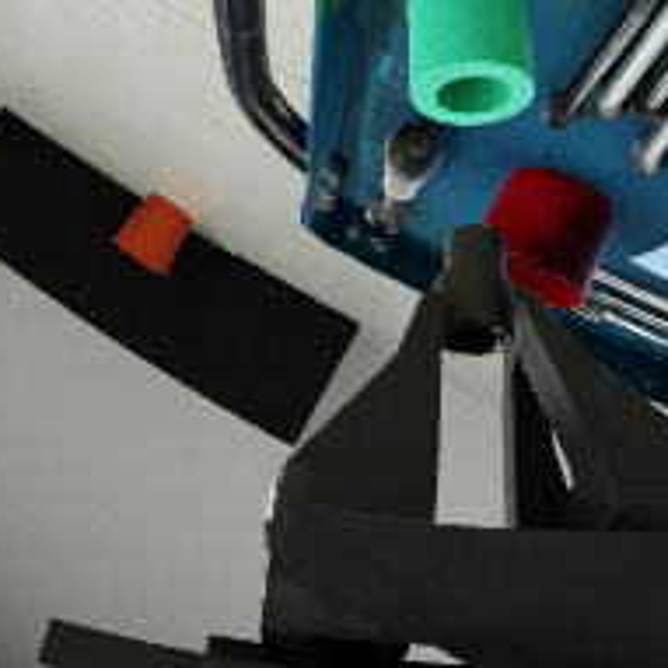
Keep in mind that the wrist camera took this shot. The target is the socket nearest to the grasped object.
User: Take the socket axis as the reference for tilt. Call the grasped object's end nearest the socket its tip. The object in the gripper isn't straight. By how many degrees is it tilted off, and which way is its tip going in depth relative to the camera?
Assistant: 12°, tip away from the camera
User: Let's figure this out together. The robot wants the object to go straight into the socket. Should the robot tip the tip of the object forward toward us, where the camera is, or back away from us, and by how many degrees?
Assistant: Forward toward us, 12 degrees.
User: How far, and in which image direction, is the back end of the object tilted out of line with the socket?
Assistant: 5° to the left
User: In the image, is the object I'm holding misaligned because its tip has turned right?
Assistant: Yes
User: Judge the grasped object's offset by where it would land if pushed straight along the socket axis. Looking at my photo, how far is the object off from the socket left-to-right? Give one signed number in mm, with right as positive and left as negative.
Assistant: -1.7 mm
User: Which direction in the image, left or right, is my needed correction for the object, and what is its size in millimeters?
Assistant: Right, 1.7 mm
